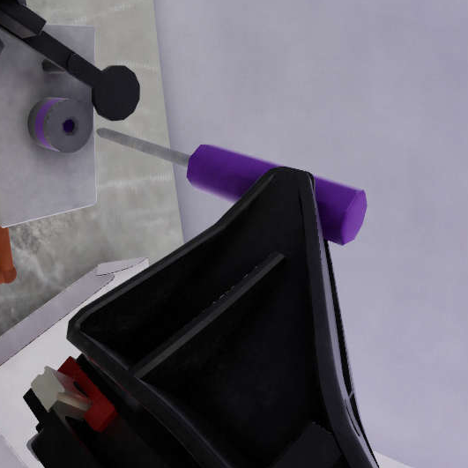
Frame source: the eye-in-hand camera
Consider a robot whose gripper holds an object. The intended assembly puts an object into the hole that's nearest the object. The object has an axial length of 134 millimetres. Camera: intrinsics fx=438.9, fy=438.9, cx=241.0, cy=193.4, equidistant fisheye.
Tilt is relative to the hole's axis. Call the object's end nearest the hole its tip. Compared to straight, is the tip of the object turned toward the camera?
Yes
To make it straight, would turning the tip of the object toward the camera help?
No
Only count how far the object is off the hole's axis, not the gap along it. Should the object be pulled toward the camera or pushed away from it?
pulled
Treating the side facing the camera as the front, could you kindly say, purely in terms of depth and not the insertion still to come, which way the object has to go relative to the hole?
Toward the front
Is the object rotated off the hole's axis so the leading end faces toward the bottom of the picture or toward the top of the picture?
Up
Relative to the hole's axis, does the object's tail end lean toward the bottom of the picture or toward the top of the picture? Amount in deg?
Down, 4°
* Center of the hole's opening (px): (70, 126)
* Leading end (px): (98, 131)
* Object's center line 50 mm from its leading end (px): (166, 153)
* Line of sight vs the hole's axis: 30°
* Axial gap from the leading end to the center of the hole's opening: 18 mm
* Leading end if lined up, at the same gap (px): (88, 129)
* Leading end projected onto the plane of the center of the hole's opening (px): (79, 127)
